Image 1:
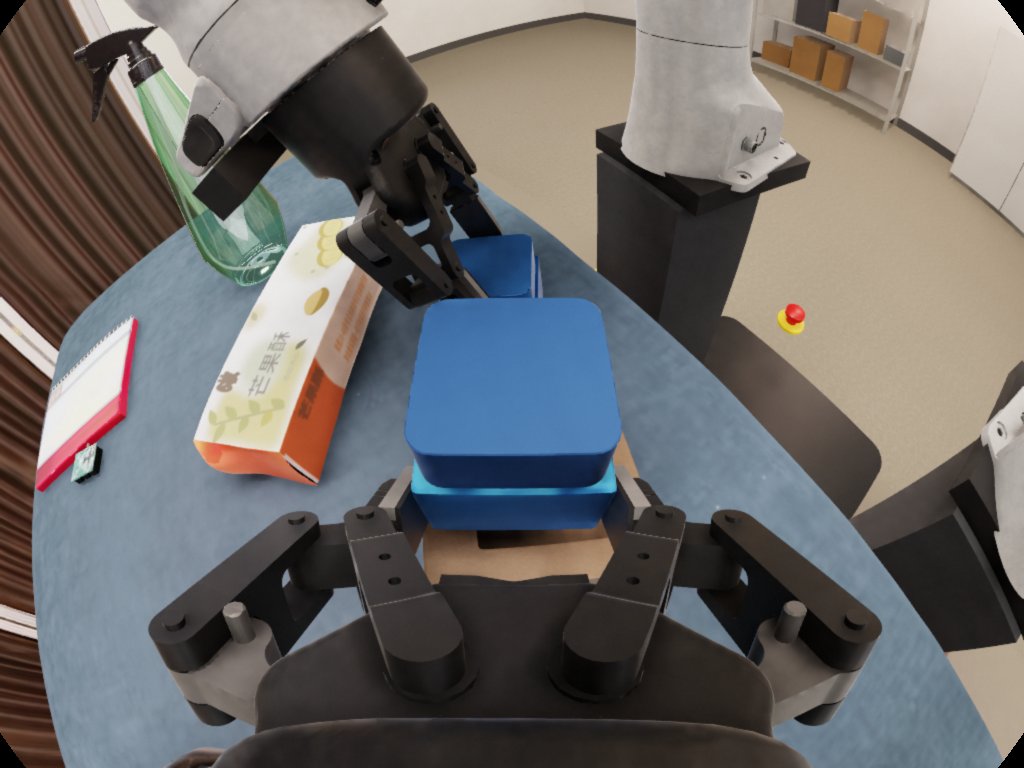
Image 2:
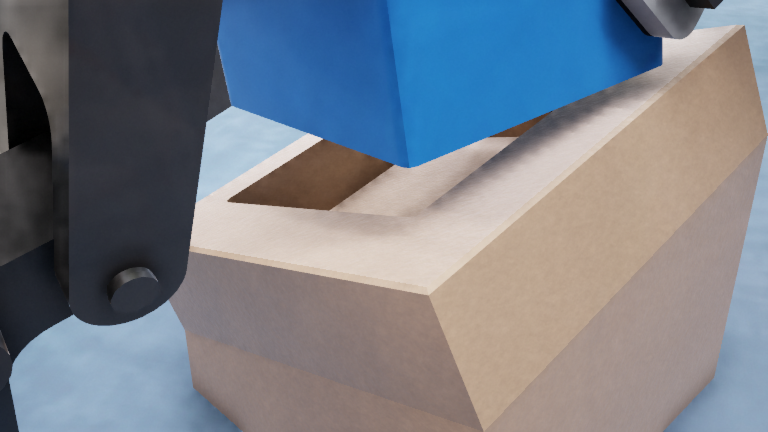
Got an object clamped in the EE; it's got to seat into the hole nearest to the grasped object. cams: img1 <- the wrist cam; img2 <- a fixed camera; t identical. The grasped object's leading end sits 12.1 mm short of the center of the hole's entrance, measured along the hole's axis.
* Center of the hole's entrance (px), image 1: (546, 474)
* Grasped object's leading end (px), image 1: (514, 456)
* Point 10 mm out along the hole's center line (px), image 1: (551, 461)
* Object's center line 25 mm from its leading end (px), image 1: (513, 424)
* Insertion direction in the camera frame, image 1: [-0.15, 0.71, 0.69]
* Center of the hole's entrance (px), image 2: (411, 135)
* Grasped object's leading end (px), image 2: (436, 85)
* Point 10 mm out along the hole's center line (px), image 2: (396, 94)
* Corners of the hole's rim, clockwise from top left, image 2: (223, 201), (410, 83), (615, 63), (413, 217)
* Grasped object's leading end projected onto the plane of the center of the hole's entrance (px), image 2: (455, 138)
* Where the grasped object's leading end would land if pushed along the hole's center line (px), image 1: (509, 472)

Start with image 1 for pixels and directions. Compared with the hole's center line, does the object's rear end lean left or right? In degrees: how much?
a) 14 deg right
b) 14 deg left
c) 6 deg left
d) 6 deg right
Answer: c

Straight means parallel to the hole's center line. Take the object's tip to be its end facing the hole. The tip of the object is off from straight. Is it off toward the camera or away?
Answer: away

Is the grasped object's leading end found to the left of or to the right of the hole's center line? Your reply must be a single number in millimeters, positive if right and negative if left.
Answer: -15.3

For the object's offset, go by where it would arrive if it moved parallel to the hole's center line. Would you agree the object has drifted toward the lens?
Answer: Yes

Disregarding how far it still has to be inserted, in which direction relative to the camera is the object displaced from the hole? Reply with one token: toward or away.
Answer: toward

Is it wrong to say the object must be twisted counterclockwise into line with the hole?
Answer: No

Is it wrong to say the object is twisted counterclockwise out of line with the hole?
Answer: Yes
